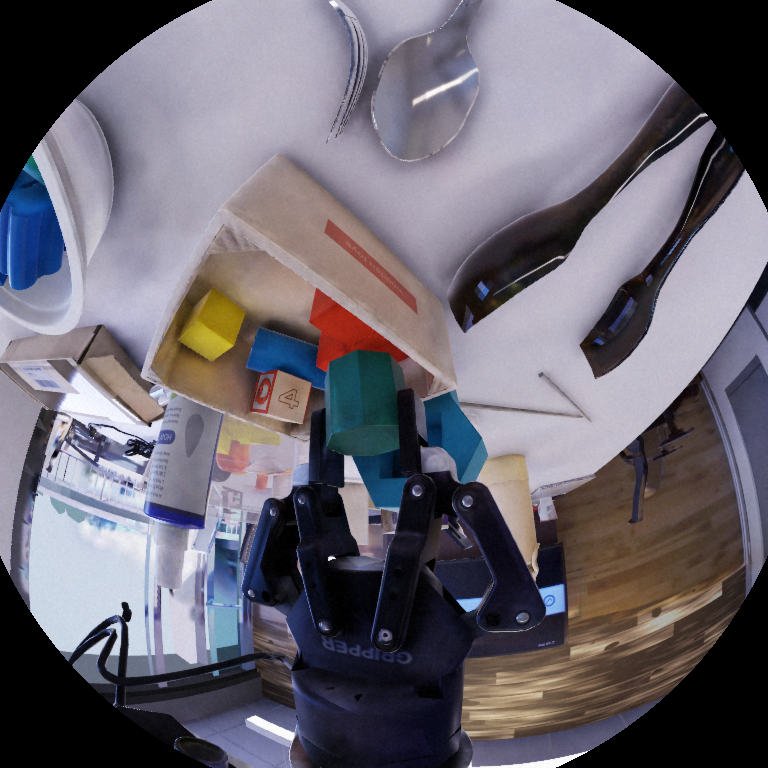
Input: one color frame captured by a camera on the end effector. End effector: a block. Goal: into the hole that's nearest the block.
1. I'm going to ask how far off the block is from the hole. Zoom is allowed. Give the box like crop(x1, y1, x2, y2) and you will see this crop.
crop(300, 350, 460, 510)
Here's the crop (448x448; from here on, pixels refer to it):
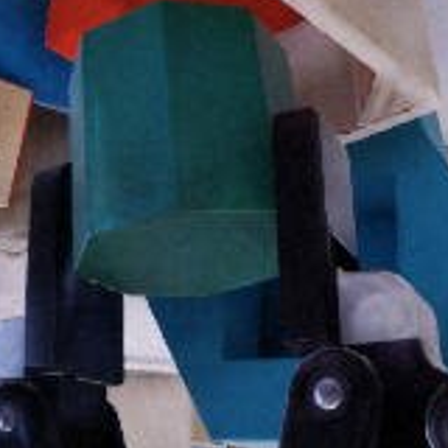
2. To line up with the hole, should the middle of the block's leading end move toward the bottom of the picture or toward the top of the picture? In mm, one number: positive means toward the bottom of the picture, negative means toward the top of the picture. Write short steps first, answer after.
Leading end at [235, 192], hole at [309, 267]
Gap along the axis ≈ 42.6 mm
Pushed straight in, it lands at [308, 257]
Its miss has a component of 10.3 px toward the top of the picture
Scale that way ≈ 3.93 px/mm
Offset = 10.3 / 3.93 = 2.6 mm
Answer: 2.6
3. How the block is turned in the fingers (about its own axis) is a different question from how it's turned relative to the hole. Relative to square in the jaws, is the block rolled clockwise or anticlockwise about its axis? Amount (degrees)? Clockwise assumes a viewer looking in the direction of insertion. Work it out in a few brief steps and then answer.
Across its leading end, its midline runs from [193, 206] to [279, 178]
Square in the fingers, that would run from [193, 202] to [280, 183]
So it's rolled about 6° anticlockwise
Answer: 6° anticlockwise
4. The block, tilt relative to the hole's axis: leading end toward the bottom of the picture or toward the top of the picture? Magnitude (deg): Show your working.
Leading end at [235, 192]
30 mm back along its center line: [154, 133]
If it were straight, that would be at [161, 126]
The difference has a component of 5.4 px toward the bottom of the picture
At about 5.3 px/mm, that's 5.4 / 5.3 = 1.0 mm
Its tail end leans asin(1.0 / 30) = 2° that way, so its leading end points toward the top of the picture
Answer: 2° up
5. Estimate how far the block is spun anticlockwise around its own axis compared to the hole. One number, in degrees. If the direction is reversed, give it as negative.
10
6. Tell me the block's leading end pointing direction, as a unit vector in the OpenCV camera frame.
[0.45, 0.43, 0.78]
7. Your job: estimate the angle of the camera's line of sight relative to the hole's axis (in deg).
26
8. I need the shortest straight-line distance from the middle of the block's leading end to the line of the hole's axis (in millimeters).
2.6
